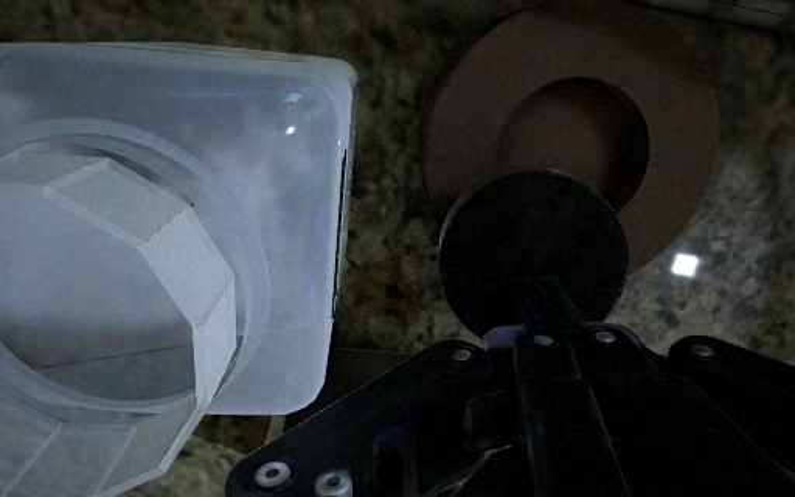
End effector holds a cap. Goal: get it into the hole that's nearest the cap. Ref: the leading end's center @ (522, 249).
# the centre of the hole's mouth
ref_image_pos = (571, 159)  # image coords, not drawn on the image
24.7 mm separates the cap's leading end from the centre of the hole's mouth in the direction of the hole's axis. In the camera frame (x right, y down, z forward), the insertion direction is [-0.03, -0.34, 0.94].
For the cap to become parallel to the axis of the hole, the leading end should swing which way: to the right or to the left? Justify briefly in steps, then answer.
Leading end at (522, 249)
20 mm back along its center line: (532, 265)
If it were straight, that would be at (539, 272)
The difference has a component of 7.5 px to the left
At about 3.36 px/mm, that's 7.5 / 3.36 = 2.2 mm
Its tail end leans asin(2.2 / 20) = 6° that way, so its leading end points to the right
Answer: Left
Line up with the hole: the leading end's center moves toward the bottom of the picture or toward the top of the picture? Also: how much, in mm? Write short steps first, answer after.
Leading end at (522, 249), hole at (571, 159)
Gap along the axis ≈ 24.7 mm
Pushed straight in, it lands at (506, 226)
Its miss has a component of 67.4 px toward the bottom of the picture
Scale that way ≈ 2.7 px/mm
Offset = 67.4 / 2.7 = 25.0 mm
Answer: 25.0 mm up
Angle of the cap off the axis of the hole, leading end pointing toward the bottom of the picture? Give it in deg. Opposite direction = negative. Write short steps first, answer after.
Leading end at (522, 249)
20 mm back along its center line: (532, 265)
If it were straight, that would be at (539, 272)
The difference has a component of 7.0 px toward the top of the picture
At about 3.16 px/mm, that's 7.0 / 3.16 = 2.2 mm
Its tail end leans asin(2.2 / 20) = 6° that way, so its leading end points toward the bottom of the picture
Answer: 6
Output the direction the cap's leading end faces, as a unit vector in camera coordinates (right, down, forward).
[0.08, -0.23, 0.97]
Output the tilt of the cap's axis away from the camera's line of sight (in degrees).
16
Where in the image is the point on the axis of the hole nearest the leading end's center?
(596, 173)
